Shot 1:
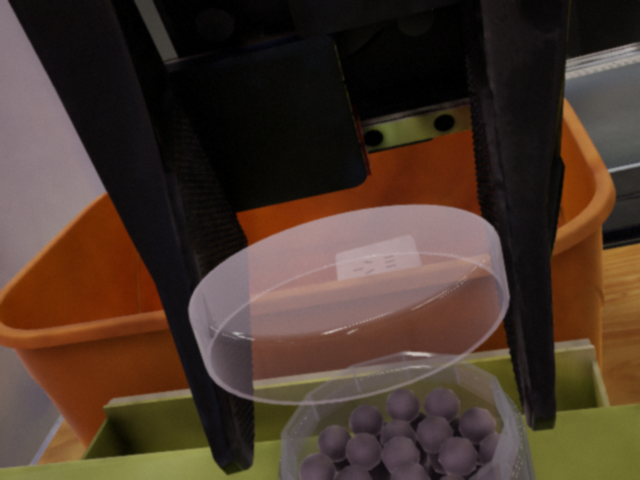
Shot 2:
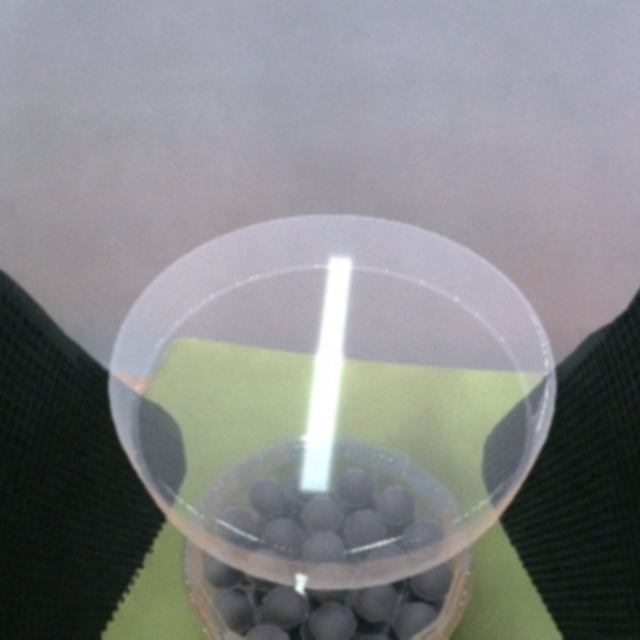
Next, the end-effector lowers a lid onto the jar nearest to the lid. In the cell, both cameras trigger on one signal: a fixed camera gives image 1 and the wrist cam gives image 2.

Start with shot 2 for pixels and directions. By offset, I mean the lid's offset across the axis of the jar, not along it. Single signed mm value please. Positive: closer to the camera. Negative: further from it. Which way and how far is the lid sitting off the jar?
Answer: -7.0
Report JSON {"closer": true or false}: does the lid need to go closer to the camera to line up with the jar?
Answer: {"closer": true}
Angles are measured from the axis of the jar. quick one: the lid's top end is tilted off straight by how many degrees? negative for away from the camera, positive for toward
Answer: +6°
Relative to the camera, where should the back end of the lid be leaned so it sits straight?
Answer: Away from the camera
